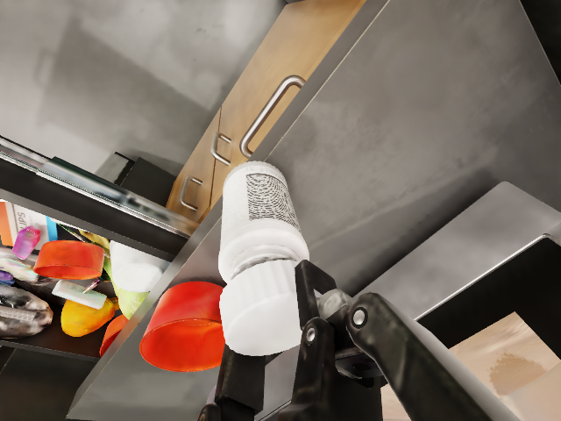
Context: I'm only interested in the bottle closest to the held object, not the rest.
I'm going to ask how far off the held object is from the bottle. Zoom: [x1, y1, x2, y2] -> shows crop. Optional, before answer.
[200, 210, 350, 360]
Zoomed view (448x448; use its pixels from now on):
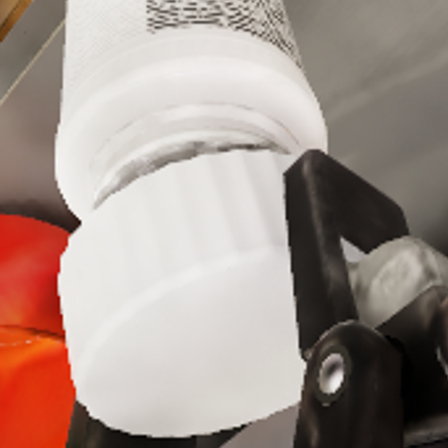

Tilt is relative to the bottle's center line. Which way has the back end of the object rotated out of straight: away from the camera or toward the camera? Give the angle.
Away from the camera, 3°
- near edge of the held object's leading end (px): (196, 154)
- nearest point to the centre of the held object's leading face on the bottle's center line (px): (204, 251)
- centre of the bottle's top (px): (201, 224)
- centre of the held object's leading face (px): (208, 252)
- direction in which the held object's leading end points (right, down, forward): [-0.27, -0.59, 0.76]
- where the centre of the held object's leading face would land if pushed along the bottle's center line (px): (204, 225)
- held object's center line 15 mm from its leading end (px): (230, 330)

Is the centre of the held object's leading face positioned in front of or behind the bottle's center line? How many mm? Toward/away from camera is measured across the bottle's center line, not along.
behind, 0.4 mm

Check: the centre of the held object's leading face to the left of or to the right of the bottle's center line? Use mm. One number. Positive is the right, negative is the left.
0.6
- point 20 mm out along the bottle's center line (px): (214, 324)
